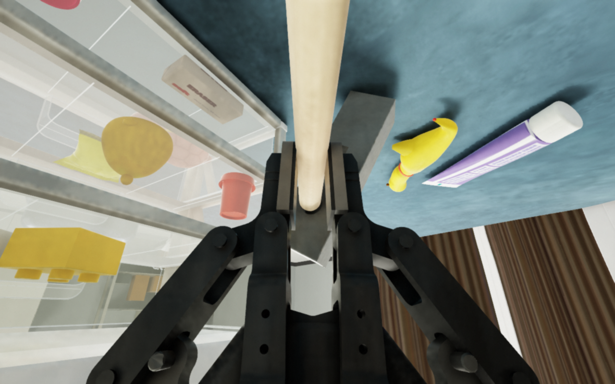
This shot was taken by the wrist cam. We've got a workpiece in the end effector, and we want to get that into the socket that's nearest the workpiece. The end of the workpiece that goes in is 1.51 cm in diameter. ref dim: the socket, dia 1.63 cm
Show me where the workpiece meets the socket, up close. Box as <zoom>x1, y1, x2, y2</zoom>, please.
<zoom>250, 140, 350, 240</zoom>
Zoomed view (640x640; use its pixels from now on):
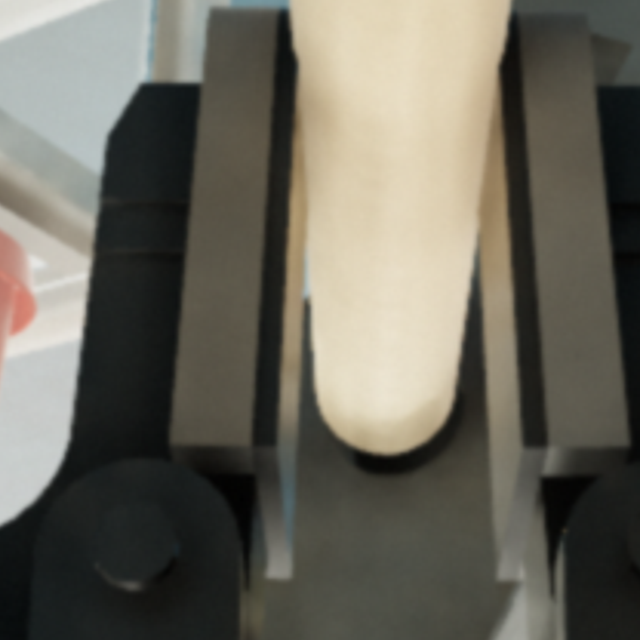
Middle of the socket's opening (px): x=393, y=406
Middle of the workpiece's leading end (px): x=384, y=395
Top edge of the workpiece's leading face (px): x=384, y=334
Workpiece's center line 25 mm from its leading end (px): x=388, y=302
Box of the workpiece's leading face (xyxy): [318, 334, 451, 458]
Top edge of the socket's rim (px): x=393, y=340
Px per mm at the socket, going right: 8.6
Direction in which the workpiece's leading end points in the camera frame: [0.00, 0.40, 0.92]
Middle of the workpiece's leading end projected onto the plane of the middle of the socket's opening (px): x=394, y=408
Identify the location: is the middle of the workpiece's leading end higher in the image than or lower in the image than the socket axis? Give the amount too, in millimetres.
0.2 mm lower
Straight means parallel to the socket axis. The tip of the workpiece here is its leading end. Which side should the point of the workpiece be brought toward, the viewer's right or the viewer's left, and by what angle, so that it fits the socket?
The viewer's right, 15°
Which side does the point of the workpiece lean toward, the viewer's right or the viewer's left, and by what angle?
The viewer's left, 15°
